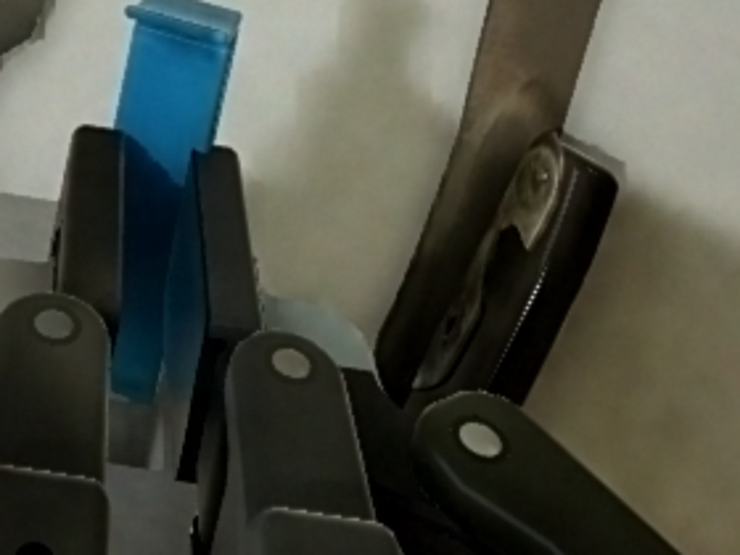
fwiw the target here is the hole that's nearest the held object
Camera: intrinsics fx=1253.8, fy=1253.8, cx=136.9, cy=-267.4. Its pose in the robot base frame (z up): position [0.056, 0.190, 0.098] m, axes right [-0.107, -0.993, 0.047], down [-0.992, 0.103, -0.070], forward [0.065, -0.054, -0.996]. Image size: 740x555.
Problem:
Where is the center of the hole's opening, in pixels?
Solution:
(108, 430)
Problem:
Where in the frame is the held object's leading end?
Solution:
(114, 373)
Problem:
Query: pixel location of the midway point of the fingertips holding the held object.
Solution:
(144, 197)
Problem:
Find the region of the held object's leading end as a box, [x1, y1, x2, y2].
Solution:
[62, 340, 164, 408]
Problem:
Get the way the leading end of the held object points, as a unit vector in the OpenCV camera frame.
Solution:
[-0.18, 0.96, 0.22]
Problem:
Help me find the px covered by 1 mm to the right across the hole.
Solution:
7.1
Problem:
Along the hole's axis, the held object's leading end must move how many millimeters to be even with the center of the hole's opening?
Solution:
6 mm
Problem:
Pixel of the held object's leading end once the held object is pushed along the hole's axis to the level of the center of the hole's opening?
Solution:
(106, 409)
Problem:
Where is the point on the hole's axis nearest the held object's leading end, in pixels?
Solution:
(116, 394)
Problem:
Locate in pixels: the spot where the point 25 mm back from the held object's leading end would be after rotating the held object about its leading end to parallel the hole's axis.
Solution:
(146, 228)
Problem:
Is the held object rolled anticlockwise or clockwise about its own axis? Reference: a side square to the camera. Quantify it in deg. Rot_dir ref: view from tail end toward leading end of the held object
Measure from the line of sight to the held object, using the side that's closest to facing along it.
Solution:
6° clockwise
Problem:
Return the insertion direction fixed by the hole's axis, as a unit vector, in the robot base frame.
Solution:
[-0.89, 0.26, -0.36]
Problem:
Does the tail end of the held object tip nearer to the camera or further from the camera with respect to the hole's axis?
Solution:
further
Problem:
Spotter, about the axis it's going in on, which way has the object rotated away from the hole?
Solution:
Clockwise
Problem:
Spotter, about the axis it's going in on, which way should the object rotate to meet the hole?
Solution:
Counterclockwise
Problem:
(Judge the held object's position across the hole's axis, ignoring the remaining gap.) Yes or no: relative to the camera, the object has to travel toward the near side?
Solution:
Yes
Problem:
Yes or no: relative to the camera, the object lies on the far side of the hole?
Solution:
Yes
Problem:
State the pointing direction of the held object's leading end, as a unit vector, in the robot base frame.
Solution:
[-0.92, 0.27, -0.30]
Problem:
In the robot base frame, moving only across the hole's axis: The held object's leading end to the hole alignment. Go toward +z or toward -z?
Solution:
+z
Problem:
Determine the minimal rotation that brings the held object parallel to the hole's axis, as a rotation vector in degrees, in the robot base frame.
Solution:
[-1, -4, 0]
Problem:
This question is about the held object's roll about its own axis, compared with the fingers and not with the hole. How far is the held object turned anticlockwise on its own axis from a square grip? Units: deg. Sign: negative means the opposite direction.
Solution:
-14
